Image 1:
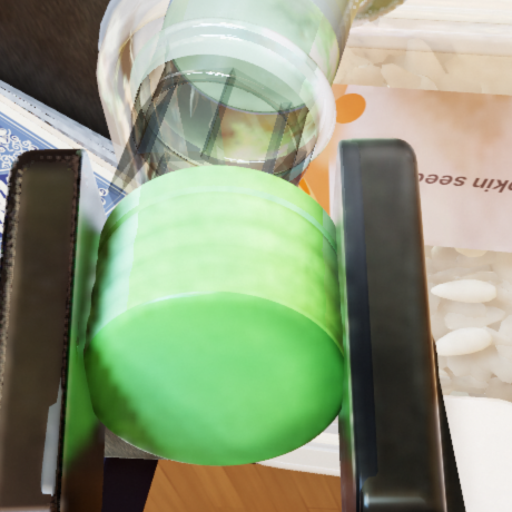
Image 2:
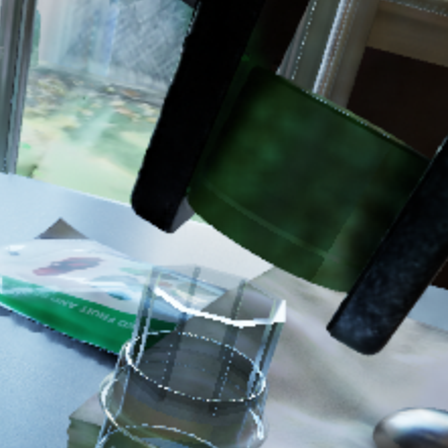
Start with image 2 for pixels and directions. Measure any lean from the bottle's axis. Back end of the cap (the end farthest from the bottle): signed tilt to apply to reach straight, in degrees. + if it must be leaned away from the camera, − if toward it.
-5°

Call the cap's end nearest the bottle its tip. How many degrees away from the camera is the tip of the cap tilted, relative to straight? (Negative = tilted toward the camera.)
-5°

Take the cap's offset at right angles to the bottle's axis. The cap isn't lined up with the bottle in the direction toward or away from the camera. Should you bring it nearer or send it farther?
Nearer

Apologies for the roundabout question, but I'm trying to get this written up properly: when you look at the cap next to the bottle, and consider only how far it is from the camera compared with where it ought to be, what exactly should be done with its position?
Move it closer to the camera

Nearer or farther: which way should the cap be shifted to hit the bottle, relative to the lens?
Nearer

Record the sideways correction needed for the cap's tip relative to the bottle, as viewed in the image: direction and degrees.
Right, 12°

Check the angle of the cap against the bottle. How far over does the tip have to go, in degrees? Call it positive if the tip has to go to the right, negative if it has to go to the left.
+12°

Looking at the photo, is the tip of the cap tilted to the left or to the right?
To the left.

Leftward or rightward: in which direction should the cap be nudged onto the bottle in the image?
Leftward
